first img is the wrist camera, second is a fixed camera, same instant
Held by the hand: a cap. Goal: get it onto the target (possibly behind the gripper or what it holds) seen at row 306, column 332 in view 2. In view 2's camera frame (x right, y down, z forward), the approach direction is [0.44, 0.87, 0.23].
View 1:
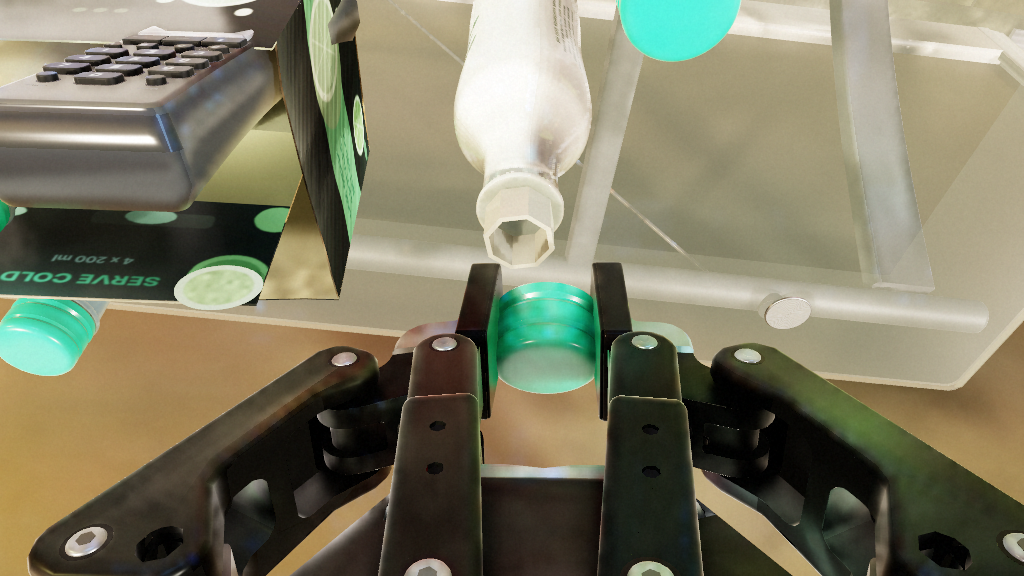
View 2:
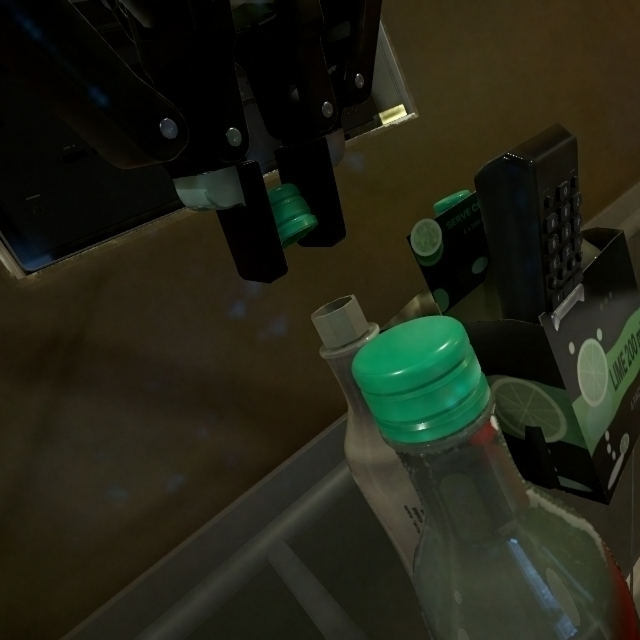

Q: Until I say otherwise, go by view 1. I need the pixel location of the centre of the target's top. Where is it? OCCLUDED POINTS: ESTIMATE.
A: (518, 243)
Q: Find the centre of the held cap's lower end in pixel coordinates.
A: (546, 311)
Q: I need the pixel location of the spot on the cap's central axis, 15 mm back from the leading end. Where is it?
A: (546, 364)
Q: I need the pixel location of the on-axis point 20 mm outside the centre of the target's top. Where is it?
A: (517, 292)
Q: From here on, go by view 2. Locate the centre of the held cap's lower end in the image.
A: (288, 242)
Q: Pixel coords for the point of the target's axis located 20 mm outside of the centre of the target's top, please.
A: (310, 260)
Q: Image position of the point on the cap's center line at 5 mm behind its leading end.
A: (281, 230)
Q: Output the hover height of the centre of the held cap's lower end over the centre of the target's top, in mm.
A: 30.1 mm
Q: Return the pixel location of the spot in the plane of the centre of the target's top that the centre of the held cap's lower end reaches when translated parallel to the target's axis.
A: (324, 314)
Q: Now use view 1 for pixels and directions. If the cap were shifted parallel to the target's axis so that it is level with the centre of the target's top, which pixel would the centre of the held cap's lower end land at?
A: (544, 234)
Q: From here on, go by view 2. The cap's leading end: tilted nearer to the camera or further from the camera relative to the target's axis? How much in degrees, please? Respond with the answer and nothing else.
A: nearer, 8.1°
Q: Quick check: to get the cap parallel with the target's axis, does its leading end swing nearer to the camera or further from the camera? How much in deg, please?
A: further, 8.1°
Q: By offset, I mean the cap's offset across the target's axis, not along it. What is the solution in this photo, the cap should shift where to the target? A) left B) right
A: B
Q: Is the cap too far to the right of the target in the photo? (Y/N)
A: N
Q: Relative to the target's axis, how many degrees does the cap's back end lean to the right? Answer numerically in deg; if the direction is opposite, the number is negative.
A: -5.2
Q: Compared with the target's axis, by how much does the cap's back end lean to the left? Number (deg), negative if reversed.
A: 5.2
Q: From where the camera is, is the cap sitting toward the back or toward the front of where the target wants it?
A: front
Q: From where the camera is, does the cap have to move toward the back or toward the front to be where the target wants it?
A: back
